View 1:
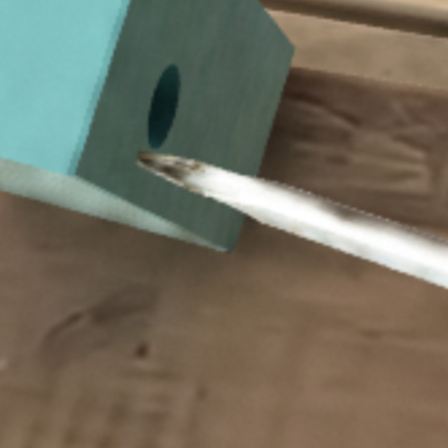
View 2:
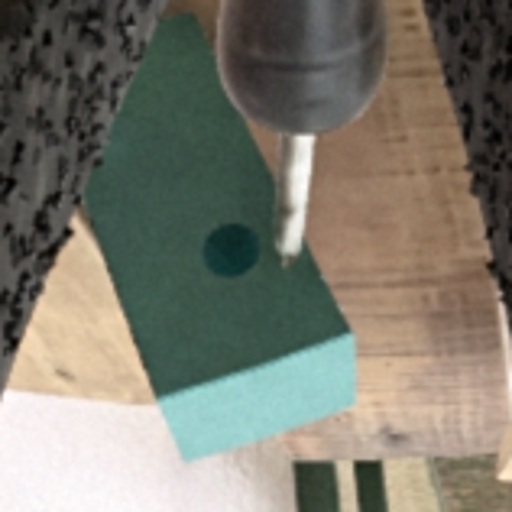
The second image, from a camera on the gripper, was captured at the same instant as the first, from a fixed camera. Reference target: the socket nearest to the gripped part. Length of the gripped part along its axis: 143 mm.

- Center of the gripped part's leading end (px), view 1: (137, 157)
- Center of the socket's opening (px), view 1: (163, 107)
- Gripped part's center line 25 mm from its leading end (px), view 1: (360, 235)
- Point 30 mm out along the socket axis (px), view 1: (431, 178)
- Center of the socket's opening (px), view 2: (231, 250)
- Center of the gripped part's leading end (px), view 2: (286, 265)
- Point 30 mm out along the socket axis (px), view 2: (212, 153)
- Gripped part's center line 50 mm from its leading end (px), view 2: (302, 96)
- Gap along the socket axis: 0.8 mm
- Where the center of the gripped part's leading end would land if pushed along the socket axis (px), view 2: (286, 267)
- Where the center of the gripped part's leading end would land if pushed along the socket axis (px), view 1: (130, 155)
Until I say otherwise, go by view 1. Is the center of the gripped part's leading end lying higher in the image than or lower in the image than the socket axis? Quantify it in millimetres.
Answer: Lower, 5.8 mm
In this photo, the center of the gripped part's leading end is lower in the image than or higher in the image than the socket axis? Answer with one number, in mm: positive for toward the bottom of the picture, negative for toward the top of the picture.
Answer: 5.8
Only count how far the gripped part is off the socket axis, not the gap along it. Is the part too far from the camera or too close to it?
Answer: Too close to the camera, by 6.9 mm.
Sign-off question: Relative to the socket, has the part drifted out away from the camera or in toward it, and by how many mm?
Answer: In toward the camera, 6.9 mm
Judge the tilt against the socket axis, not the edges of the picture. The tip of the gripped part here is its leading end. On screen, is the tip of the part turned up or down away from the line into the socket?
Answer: up
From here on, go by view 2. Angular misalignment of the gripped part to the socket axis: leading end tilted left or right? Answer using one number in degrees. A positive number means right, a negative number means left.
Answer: -5
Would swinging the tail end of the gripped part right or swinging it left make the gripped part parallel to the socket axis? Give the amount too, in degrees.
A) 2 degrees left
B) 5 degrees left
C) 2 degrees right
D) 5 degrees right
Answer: B
